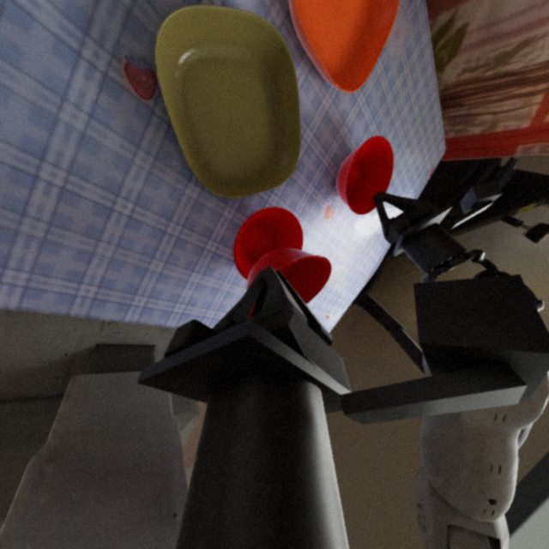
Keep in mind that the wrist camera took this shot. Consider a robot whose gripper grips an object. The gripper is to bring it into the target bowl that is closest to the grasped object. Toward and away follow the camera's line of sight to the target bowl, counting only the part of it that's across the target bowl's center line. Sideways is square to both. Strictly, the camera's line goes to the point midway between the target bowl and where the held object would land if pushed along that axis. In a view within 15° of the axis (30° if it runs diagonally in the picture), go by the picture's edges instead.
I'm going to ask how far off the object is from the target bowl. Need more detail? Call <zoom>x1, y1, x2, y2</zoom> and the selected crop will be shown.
<zoom>200, 160, 350, 310</zoom>
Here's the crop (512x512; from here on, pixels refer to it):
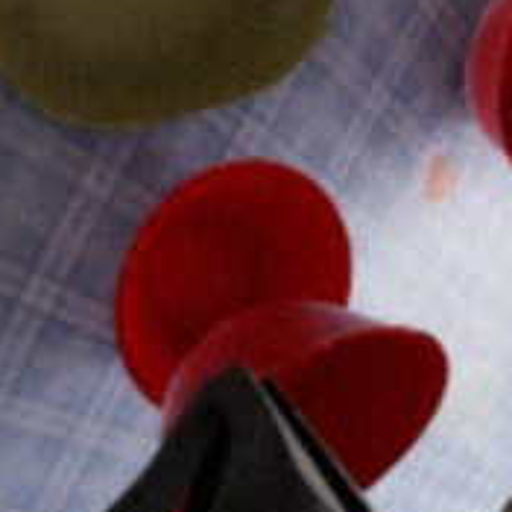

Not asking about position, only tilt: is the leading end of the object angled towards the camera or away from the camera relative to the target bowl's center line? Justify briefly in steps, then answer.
Leading end at (244, 362)
10 mm back along its center line: (257, 380)
If it were straight, that would be at (258, 372)
The difference has a component of 4.4 px away from the camera
At about 2.08 px/mm, that's 4.4 / 2.08 = 2.1 mm
Its rear end leans asin(2.1 / 10) = 12° that way, so its leading end points towards the camera
Answer: towards

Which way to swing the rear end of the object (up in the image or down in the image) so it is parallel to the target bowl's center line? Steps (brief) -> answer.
Leading end at (244, 362)
10 mm back along its center line: (257, 380)
If it were straight, that would be at (258, 372)
The difference has a component of 7.5 px down in the image
At about 2.75 px/mm, that's 7.5 / 2.75 = 2.7 mm
Its rear end leans asin(2.7 / 10) = 16° that way, so its leading end points up in the image
Answer: up

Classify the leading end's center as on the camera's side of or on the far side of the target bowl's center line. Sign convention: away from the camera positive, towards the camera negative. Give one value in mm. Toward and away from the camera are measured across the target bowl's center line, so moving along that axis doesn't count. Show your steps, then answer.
Leading end at (244, 362), target bowl at (245, 303)
Gap along the axis ≈ 27.2 mm
Pushed straight in, it lands at (210, 336)
Its miss has a component of 10.6 px towards the camera
Scale that way ≈ 2.0 px/mm
Offset = 10.6 / 2.0 = 5.3 mm
Answer: -5.3
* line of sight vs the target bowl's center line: 36 deg
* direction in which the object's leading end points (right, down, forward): [-0.47, -0.69, 0.55]
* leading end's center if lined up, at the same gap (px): (281, 326)
